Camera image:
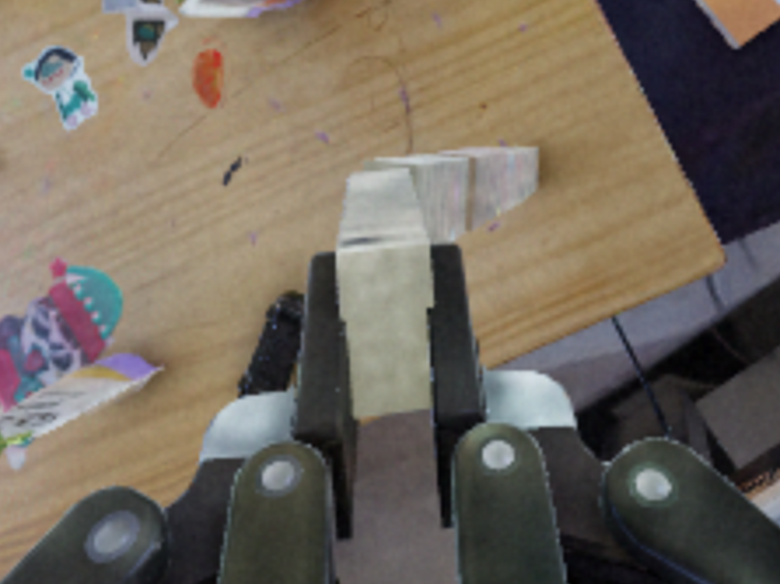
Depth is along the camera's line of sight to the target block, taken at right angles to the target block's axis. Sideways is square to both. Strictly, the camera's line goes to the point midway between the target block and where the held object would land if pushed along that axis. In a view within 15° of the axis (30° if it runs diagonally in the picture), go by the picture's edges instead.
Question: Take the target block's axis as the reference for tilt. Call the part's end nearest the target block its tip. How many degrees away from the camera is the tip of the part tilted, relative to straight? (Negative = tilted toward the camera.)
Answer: 14°
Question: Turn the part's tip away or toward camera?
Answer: toward
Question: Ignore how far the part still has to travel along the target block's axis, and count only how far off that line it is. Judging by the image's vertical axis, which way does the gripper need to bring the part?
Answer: Up
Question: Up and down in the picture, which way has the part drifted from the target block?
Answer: Down
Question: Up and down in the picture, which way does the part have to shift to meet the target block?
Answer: Up
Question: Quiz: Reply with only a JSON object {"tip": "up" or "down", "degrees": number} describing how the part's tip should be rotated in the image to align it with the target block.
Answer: {"tip": "down", "degrees": 12}
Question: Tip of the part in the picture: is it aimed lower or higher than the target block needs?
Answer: higher
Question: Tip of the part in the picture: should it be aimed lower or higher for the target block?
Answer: lower
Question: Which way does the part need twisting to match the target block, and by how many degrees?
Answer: Clockwise, 8°
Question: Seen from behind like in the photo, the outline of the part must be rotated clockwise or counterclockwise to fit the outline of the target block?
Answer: clockwise
